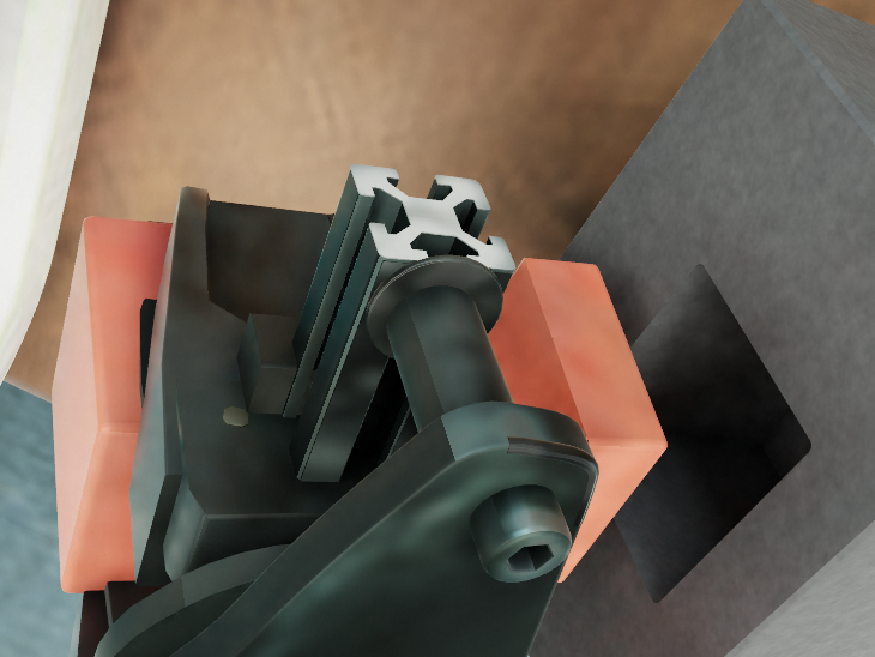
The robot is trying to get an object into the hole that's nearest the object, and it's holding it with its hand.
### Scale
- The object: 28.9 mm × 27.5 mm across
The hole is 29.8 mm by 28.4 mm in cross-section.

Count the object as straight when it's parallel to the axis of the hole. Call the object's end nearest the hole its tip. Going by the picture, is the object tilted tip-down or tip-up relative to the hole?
tip-up

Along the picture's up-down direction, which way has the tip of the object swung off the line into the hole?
Upward
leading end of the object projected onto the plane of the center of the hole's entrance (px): [623, 429]
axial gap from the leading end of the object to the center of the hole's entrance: 6.7 mm
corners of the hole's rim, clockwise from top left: [700, 260], [814, 447], [655, 606], [569, 423]
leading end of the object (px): [581, 425]

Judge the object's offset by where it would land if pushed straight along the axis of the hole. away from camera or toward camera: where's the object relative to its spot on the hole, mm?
away from camera, 9.8 mm

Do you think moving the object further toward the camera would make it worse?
No

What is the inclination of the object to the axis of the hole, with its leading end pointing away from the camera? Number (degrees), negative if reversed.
-9

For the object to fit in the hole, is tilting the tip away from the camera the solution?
Yes

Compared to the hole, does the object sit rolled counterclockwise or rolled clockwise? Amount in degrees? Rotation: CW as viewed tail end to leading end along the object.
4° clockwise

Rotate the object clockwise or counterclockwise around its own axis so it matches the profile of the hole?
counterclockwise
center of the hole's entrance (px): [677, 434]
